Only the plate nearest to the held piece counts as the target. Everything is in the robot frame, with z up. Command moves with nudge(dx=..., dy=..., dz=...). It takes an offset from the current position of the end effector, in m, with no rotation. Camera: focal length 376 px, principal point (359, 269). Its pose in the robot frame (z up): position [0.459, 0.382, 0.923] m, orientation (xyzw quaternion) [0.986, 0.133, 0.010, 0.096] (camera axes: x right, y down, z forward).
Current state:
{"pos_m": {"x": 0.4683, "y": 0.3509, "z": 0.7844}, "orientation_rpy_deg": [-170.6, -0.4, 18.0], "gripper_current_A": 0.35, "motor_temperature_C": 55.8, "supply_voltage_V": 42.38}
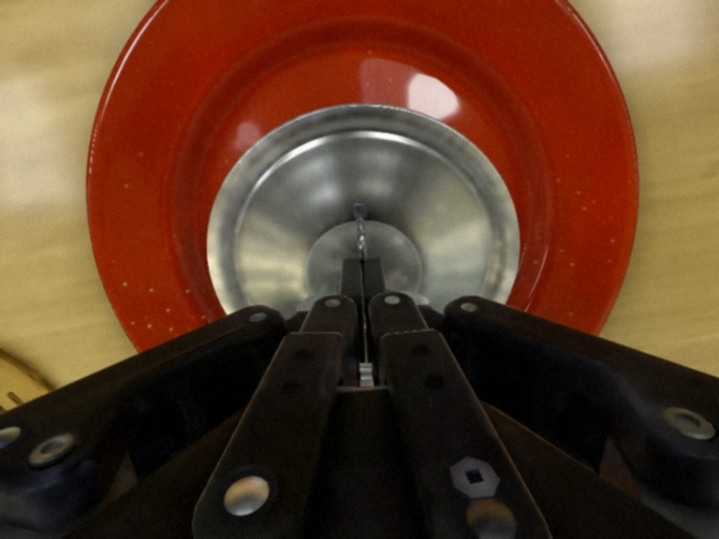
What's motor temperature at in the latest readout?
55.8 C
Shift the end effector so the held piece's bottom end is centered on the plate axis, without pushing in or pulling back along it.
nudge(dx=-0.0037, dy=0.0125, dz=0.0000)
